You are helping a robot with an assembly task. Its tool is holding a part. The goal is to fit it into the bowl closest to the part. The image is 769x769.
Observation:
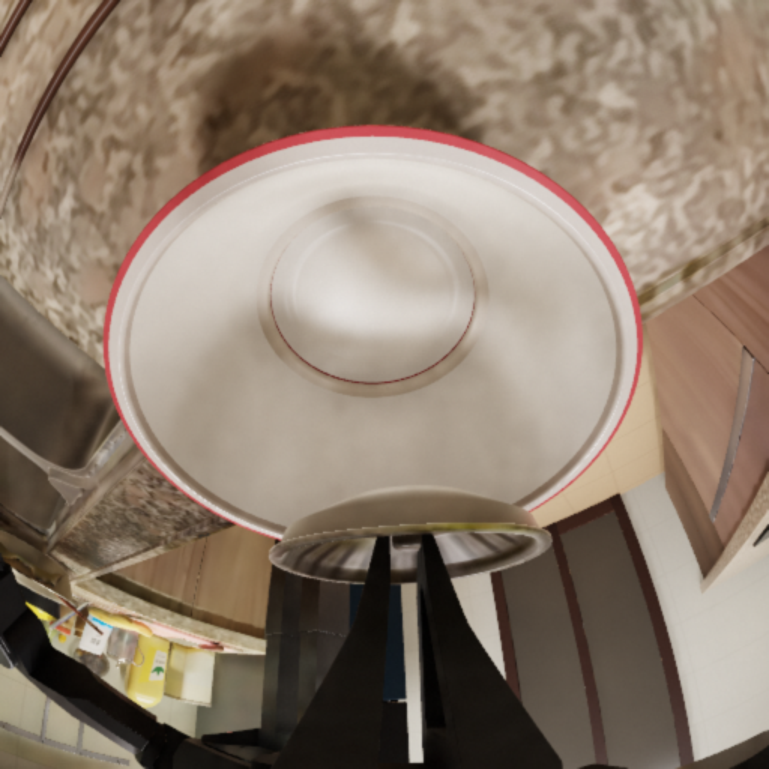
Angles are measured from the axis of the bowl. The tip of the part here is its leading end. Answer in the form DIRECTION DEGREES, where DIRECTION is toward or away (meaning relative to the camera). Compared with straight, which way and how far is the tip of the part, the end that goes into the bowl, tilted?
toward 10
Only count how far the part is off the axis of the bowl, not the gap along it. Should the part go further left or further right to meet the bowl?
left
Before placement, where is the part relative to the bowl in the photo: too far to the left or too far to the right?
It's too far to the right.
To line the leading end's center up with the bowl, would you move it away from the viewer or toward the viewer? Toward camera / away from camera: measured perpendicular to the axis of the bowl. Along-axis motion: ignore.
Toward
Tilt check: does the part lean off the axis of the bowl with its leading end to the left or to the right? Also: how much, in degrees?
Right, 1°
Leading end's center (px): (408,512)
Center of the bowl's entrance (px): (373,435)
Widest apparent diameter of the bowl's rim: 494 px
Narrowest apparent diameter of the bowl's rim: 380 px
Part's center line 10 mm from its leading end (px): (410,543)
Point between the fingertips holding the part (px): (404,539)
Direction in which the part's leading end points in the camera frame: [-0.02, -0.79, 0.61]
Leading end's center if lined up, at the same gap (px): (374,466)
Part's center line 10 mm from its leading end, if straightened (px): (410,541)
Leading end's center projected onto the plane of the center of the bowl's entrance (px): (406,485)
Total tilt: 10°
